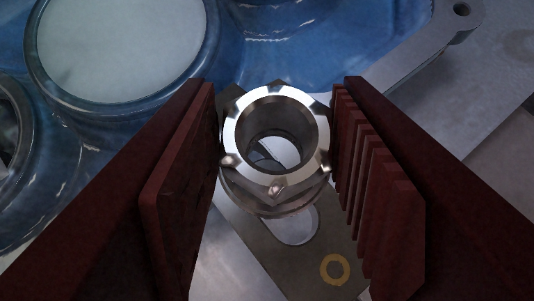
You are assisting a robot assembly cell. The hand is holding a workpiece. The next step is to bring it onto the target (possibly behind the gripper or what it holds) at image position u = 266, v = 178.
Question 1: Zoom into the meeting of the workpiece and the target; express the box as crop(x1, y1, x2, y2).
crop(180, 80, 340, 240)
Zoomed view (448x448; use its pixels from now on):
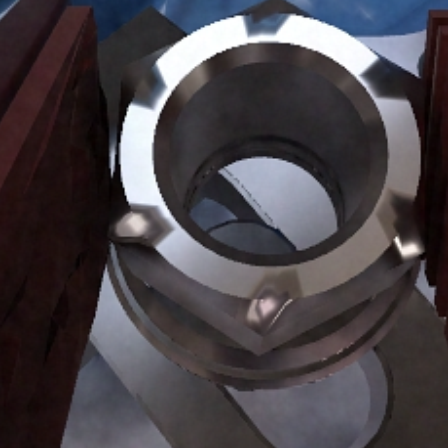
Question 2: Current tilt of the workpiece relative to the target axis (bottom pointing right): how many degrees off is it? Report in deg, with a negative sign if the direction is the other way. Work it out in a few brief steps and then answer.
Bottom at [262, 228]
20 mm back along its center line: [268, 170]
If it were straight, that would be at [265, 166]
The difference has a component of 3.3 px right
At about 12.58 px/mm, that's 3.3 / 12.58 = 0.3 mm
Its top leans asin(0.3 / 20) = 1° that way, so its bottom points left
Final answer: -1
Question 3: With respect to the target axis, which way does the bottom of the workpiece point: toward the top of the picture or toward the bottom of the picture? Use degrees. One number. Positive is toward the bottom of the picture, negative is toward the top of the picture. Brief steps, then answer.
Bottom at [262, 228]
20 mm back along its center line: [268, 170]
If it were straight, that would be at [265, 166]
The difference has a component of 3.5 px toward the bottom of the picture
At about 12.01 px/mm, that's 3.5 / 12.01 = 0.3 mm
Its top leans asin(0.3 / 20) = 1° that way, so its bottom points toward the top of the picture
Final answer: -1
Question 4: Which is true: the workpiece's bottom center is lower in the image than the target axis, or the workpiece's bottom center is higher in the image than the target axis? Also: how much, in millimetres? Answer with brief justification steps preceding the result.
Bottom at [262, 228], target at [242, 275]
Gap along the axis ≈ 12.6 mm
Pushed straight on, it lands at [261, 255]
Its miss has a component of 19.5 px toward the top of the picture
Scale that way ≈ 8.56 px/mm
Offset = 19.5 / 8.56 = 2.3 mm
Final answer: higher, 2.3 mm
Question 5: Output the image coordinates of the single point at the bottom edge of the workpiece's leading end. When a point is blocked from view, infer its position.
[263, 390]
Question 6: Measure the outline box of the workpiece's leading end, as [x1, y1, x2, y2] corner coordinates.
[105, 82, 419, 389]
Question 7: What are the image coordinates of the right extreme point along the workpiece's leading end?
[420, 228]
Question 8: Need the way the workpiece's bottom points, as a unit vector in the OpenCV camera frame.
[0.00, 0.27, 0.96]
